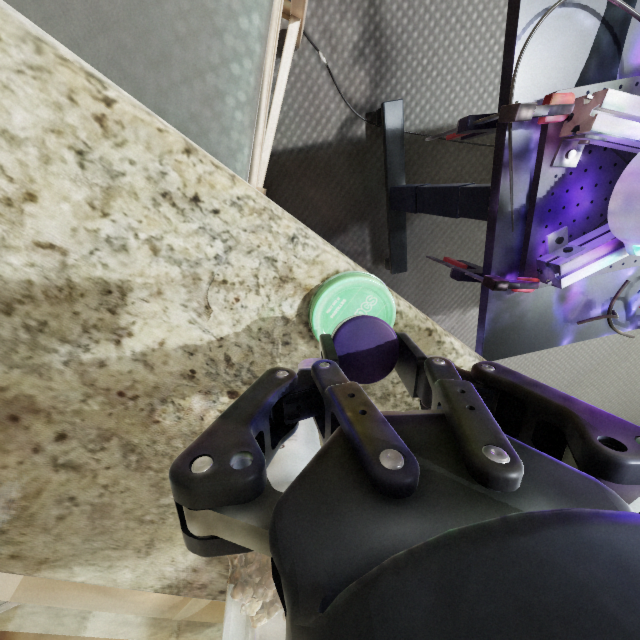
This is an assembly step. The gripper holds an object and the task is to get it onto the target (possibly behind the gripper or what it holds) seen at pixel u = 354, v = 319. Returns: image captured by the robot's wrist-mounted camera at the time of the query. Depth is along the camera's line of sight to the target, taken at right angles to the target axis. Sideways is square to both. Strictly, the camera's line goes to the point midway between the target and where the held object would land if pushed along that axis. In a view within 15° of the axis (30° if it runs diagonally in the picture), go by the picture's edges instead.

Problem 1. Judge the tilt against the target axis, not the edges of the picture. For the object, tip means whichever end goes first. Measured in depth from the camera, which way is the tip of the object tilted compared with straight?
Away from the camera
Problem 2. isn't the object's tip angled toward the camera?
no
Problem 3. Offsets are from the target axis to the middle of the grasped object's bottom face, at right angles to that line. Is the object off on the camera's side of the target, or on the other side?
the camera's side
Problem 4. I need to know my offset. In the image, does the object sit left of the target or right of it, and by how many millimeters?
Left of it, 5.9 mm
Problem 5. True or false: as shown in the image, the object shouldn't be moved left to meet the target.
True
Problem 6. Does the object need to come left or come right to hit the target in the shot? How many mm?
Right, 5.9 mm
